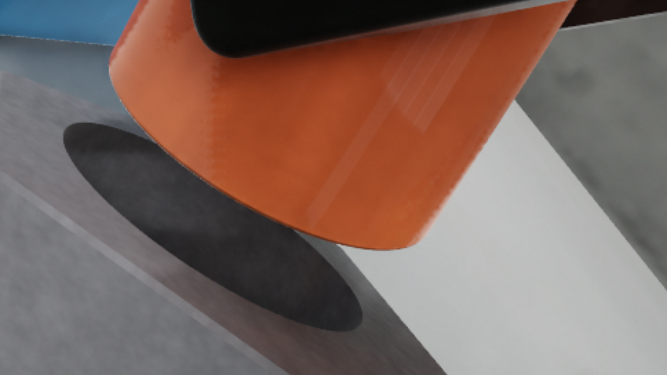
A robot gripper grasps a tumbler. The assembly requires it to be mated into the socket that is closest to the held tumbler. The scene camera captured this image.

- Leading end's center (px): (273,133)
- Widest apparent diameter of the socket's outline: 354 px
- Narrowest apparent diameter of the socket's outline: 91 px
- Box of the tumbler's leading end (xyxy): [107, 39, 428, 252]
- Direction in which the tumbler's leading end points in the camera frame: [-0.41, 0.74, 0.53]
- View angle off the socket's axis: 76 degrees
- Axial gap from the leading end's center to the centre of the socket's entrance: 12 mm
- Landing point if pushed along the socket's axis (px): (218,217)
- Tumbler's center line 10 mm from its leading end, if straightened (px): (323,57)
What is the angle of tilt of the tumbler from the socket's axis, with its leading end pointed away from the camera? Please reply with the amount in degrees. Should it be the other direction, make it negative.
+14
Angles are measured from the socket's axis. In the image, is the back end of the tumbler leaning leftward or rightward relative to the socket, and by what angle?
Leftward, 3°
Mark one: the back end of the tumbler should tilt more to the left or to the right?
right
